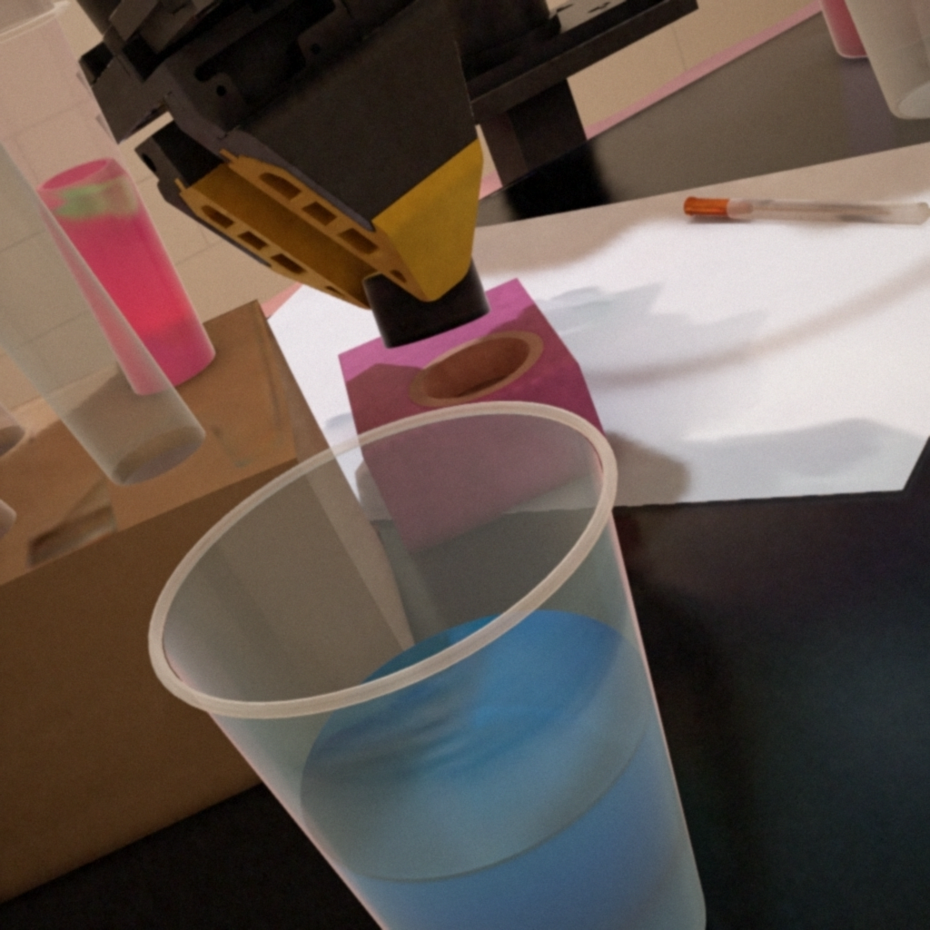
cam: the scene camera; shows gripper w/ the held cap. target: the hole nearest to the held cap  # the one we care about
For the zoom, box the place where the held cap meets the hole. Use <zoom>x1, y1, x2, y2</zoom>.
<zoom>340, 240, 570, 470</zoom>
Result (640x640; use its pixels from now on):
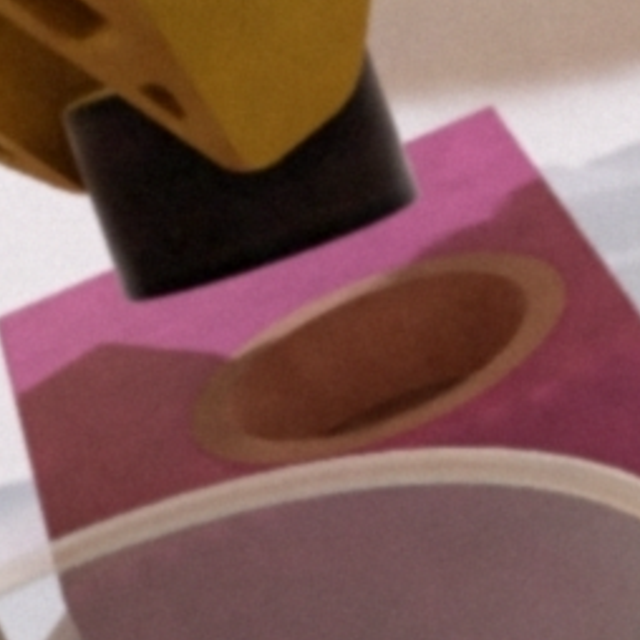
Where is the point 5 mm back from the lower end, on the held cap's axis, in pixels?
[256, 200]
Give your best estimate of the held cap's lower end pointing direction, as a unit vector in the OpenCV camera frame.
[0.33, 0.92, 0.19]
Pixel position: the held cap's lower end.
[273, 248]
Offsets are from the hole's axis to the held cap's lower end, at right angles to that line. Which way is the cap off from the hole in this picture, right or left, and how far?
Left, 5 mm
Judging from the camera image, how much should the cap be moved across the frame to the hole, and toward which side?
5 mm toward the right
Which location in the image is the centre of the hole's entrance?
[376, 354]
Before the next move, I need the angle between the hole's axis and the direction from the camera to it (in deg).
67.1 degrees
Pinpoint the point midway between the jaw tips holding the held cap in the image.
[234, 143]
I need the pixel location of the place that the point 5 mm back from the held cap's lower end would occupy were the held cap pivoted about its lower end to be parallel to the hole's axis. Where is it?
[254, 204]
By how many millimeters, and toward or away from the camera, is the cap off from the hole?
4 mm away from the camera.
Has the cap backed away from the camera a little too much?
Yes
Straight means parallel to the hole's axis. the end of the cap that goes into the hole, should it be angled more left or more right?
right
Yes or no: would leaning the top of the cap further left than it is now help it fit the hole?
yes
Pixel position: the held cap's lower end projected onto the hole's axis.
[329, 242]
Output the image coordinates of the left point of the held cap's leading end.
[125, 301]
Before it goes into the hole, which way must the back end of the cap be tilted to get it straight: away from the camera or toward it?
The back end must be tilted 15.6° toward the camera.
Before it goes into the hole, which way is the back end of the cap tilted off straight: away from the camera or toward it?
The back end is tilted 15.6° away from the camera.
